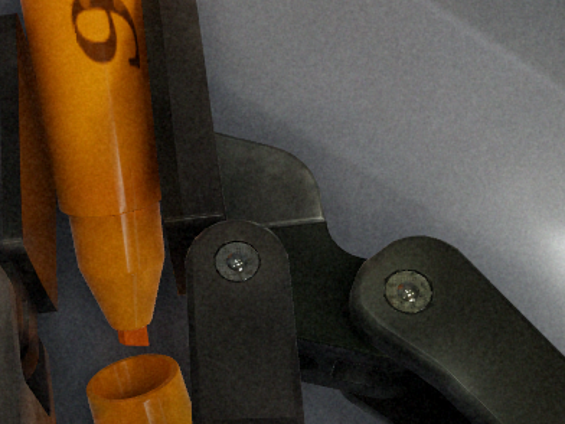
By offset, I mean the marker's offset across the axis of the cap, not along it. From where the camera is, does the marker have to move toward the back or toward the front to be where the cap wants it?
front
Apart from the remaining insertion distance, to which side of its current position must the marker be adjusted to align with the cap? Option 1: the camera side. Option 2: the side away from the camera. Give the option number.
1
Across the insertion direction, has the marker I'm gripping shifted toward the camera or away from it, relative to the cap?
It has shifted away from the camera.
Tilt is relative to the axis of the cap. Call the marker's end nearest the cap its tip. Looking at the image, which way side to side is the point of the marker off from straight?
Left
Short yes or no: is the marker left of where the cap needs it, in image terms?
No
